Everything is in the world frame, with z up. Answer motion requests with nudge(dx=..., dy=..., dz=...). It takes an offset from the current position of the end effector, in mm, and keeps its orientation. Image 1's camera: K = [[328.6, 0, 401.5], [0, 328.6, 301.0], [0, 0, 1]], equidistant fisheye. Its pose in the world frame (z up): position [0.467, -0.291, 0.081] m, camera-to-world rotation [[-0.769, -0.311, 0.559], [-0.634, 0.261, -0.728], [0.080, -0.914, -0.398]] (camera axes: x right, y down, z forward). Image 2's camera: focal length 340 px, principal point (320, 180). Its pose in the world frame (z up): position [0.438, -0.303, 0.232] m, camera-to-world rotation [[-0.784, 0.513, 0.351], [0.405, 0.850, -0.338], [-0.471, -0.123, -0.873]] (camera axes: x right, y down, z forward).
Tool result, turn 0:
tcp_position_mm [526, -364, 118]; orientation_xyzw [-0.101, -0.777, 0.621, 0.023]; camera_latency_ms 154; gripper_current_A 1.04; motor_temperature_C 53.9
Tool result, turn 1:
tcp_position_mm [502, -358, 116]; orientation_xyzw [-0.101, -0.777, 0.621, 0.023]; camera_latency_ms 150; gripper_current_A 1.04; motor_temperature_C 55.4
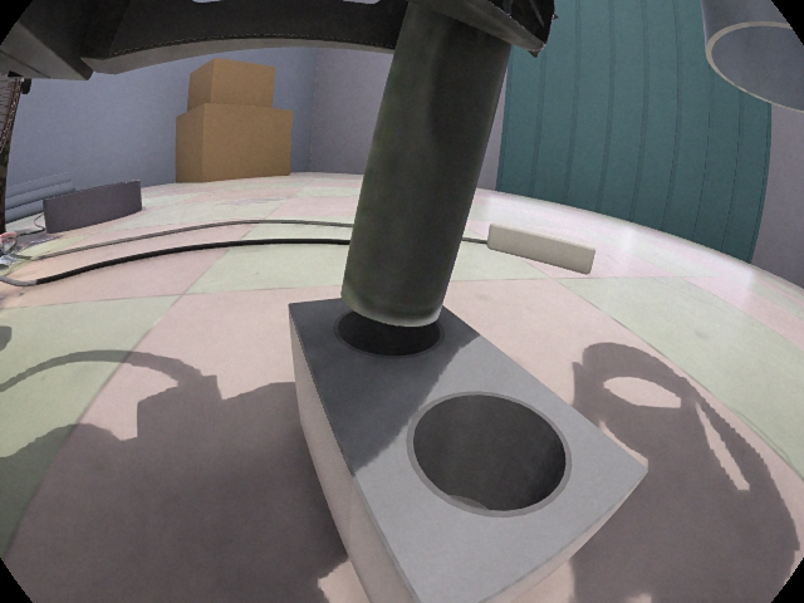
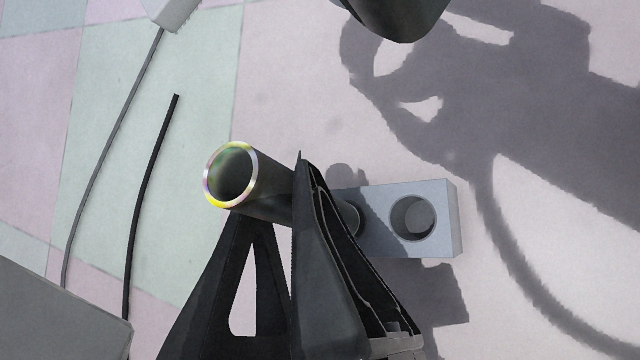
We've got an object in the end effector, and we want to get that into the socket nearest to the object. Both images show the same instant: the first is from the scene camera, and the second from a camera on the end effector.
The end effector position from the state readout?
[502, -358, 116]
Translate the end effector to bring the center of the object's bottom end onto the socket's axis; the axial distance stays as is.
nudge(dx=0, dy=0, dz=0)
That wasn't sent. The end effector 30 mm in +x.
nudge(dx=30, dy=0, dz=0)
